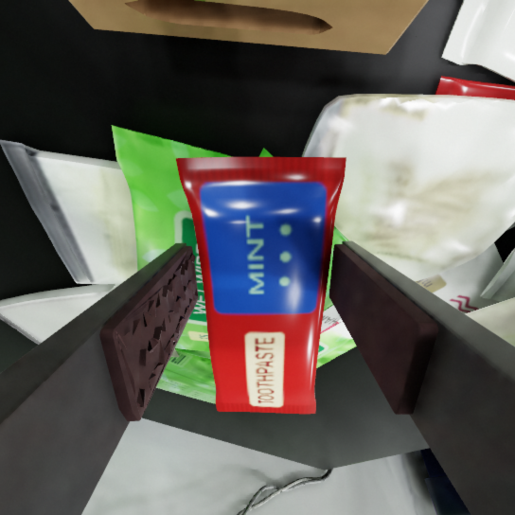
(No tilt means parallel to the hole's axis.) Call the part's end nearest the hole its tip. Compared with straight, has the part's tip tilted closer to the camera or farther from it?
Closer to the camera.
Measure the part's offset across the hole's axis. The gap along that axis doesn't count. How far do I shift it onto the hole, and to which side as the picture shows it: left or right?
9.0 mm to the left
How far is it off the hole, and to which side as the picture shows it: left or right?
9.0 mm to the right
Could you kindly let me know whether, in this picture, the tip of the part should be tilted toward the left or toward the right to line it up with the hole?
The tip should be tilted toward the right.
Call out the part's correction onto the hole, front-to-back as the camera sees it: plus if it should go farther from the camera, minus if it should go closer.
+1.1 mm
